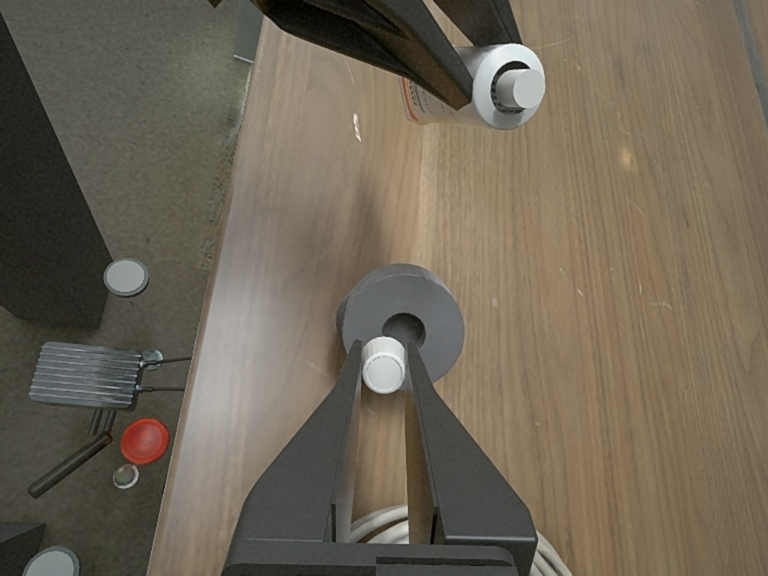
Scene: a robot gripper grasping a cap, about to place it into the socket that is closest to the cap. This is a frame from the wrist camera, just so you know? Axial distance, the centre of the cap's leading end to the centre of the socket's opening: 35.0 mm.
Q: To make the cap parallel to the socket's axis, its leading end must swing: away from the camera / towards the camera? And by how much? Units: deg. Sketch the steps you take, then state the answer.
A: If it were straight, the cap would be seen about 22° from end-on
It's seen about 17° from end-on
Its tail end leans 22 - 17 = 5° towards the camera, so its leading end points away from the camera
Answer: 5 degrees towards

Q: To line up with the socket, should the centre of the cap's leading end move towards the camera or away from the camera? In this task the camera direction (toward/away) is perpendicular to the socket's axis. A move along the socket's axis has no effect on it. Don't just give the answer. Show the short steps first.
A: Leading end at [383, 358], socket at [403, 334]
Gap along the axis ≈ 35.0 mm
Pushed straight in, it lands at [382, 329]
Its miss has a component of 7.3 px towards the camera
Scale that way ≈ 2.16 px/mm
Offset = 7.3 / 2.16 = 3.4 mm
Answer: Away

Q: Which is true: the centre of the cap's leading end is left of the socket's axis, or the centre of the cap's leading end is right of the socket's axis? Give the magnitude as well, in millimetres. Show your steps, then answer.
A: Leading end at [383, 358], socket at [403, 334]
Gap along the axis ≈ 35.0 mm
Pushed straight in, it lands at [382, 329]
Its miss has a component of 20.4 px left
Scale that way ≈ 2.27 px/mm
Offset = 20.4 / 2.27 = 9.0 mm
Answer: 9.0 mm left

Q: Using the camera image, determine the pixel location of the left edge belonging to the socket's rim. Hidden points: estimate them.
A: [381, 336]

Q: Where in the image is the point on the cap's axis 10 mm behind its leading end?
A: [383, 367]

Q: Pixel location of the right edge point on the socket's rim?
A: [426, 331]

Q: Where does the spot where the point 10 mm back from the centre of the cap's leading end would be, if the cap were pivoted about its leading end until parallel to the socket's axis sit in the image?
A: [384, 369]

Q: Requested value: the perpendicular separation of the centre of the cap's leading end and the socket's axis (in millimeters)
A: 9.6
